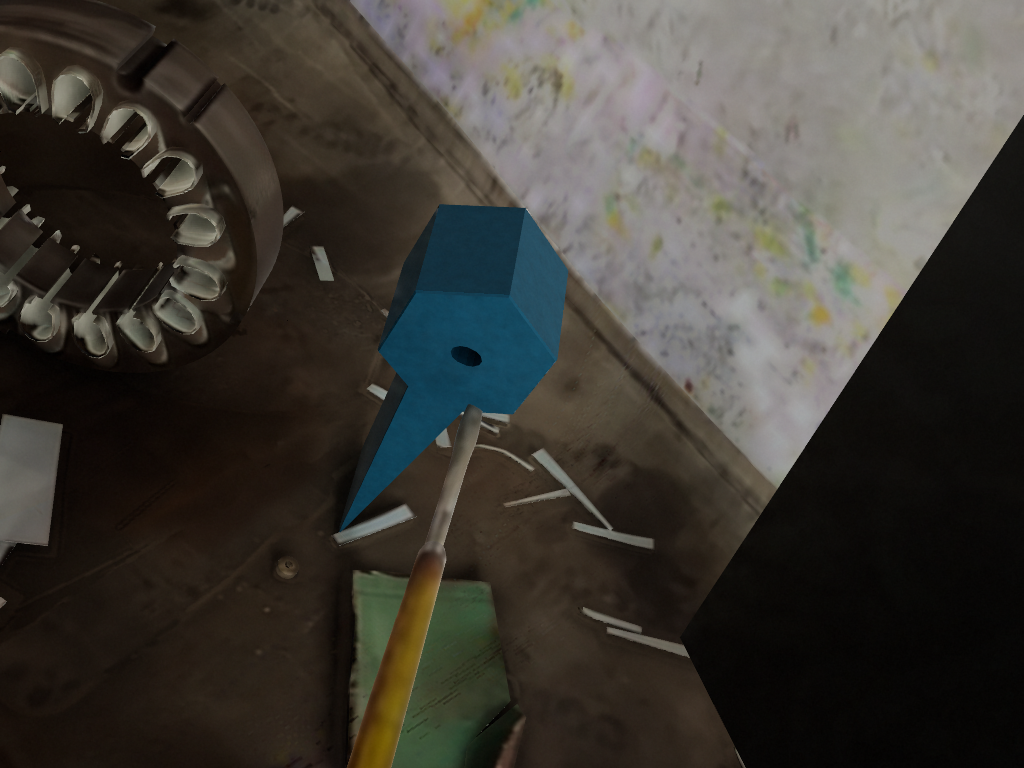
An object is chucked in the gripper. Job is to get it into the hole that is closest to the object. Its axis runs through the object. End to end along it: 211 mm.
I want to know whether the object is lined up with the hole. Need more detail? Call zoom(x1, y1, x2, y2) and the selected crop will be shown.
zoom(420, 330, 610, 520)
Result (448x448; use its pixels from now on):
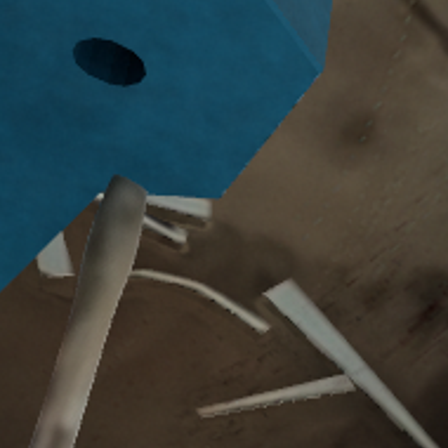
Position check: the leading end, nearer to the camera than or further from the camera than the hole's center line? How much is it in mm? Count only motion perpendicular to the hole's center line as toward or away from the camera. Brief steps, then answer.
Leading end at [130, 182], hole at [109, 62]
Gap along the axis ≈ 14.0 mm
Pushed straight in, it lands at [149, 84]
Its miss has a component of 13.9 px further from the camera
Scale that way ≈ 7.52 px/mm
Offset = 13.9 / 7.52 = 1.8 mm
So: 1.8 mm further
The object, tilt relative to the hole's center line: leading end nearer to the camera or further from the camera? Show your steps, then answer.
If it were straight, the object would be seen about 45° from end-on
It's seen about 36° from end-on
Its back end leans 45 - 36 = 9° nearer to the camera, so its leading end points further from the camera
So: further
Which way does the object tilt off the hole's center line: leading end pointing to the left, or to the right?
right
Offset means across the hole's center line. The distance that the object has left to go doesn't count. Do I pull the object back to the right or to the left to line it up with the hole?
left
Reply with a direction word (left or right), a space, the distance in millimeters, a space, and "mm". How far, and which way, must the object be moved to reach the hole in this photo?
left 4.3 mm
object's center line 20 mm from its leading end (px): [92, 310]
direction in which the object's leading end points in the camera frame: [0.14, -0.55, 0.82]
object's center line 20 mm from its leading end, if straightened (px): [100, 337]
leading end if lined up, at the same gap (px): [88, 159]
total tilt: 9°
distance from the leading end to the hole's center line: 4.7 mm
